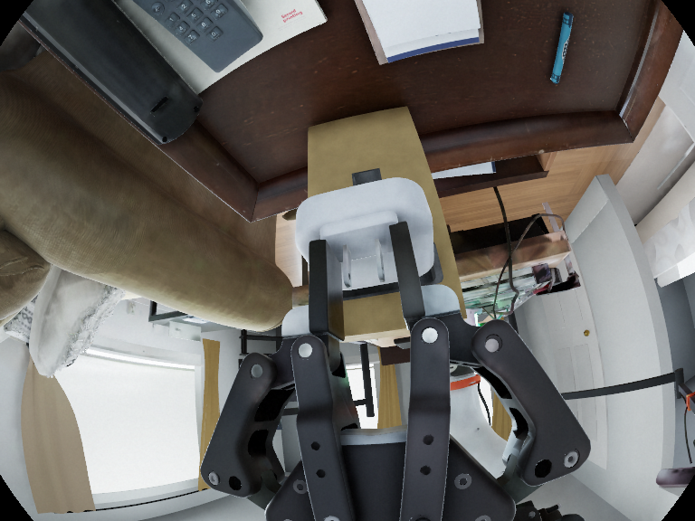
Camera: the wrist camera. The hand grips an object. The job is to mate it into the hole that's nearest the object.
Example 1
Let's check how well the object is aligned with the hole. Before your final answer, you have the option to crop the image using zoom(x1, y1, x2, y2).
zoom(270, 160, 480, 370)
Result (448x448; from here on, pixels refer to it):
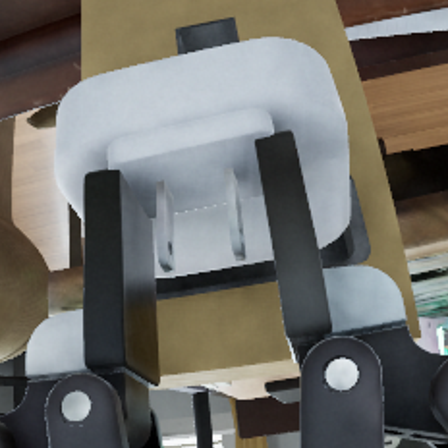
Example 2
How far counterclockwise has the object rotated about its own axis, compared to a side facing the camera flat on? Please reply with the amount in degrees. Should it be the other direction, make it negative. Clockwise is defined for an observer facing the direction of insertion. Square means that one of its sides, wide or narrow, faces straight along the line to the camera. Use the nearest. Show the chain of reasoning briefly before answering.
Across its leading end, its midline runs from (153, 246) to (314, 219)
Square to the camera, that would run from (156, 262) to (309, 203)
So it's rolled about 13° clockwise
So: -13
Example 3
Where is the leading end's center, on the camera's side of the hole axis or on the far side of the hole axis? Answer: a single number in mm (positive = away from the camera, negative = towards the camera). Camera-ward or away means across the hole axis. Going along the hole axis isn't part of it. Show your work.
Leading end at (233, 233), hole at (235, 237)
Gap along the axis ≈ 10.8 mm
Pushed straight in, it lands at (237, 246)
Its miss has a component of 8.6 px towards the camera
Scale that way ≈ 3.3 px/mm
Offset = 8.6 / 3.3 = 2.6 mm
So: -2.6
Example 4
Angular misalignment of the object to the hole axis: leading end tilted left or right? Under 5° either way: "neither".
neither
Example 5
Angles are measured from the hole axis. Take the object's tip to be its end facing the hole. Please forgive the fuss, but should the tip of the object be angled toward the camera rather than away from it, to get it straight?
No
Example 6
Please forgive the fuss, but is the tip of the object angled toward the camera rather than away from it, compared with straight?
Yes
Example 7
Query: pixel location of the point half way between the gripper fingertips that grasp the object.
(199, 176)
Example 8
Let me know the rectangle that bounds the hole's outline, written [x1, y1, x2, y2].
[123, 177, 357, 298]
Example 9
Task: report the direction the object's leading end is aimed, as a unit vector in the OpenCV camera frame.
[0.26, 0.46, 0.85]
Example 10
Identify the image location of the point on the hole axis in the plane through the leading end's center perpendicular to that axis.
(231, 224)
